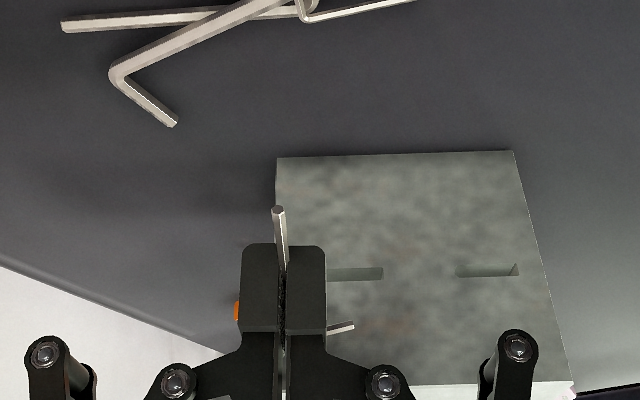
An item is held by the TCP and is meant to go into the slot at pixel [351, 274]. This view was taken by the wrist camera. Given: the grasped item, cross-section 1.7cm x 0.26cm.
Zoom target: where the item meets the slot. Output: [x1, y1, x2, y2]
[180, 130, 450, 400]
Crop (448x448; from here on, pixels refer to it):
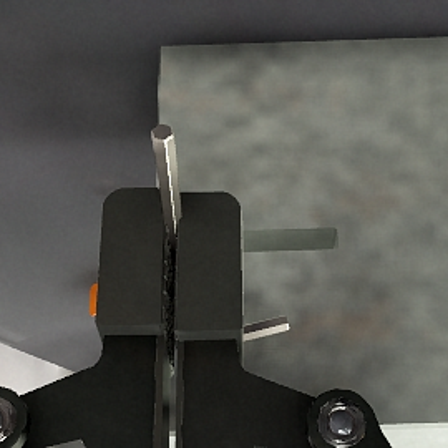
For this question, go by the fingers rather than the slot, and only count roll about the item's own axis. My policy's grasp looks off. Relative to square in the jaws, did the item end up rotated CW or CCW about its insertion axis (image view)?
CCW
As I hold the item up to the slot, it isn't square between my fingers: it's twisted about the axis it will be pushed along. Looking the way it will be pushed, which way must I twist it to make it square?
Clockwise
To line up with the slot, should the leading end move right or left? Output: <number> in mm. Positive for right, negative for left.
7.8
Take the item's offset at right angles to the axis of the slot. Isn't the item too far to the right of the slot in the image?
No
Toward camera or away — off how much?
21.8 mm toward the camera.
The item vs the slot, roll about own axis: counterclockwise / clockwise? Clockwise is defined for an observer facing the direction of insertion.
counterclockwise
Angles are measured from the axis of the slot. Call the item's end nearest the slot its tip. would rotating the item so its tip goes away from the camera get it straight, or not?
yes
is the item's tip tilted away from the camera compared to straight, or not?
no
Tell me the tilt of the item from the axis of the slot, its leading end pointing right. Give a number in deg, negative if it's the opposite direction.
0
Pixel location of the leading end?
(236, 338)
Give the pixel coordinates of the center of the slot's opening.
(285, 239)
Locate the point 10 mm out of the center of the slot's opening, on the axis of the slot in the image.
(286, 213)
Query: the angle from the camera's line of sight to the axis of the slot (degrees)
26
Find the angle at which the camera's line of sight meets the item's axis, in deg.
25
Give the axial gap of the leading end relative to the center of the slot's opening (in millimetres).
10.2
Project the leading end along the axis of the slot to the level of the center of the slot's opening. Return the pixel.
(237, 360)
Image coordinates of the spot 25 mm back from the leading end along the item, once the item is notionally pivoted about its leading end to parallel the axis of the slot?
(232, 273)
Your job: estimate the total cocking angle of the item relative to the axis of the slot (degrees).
5
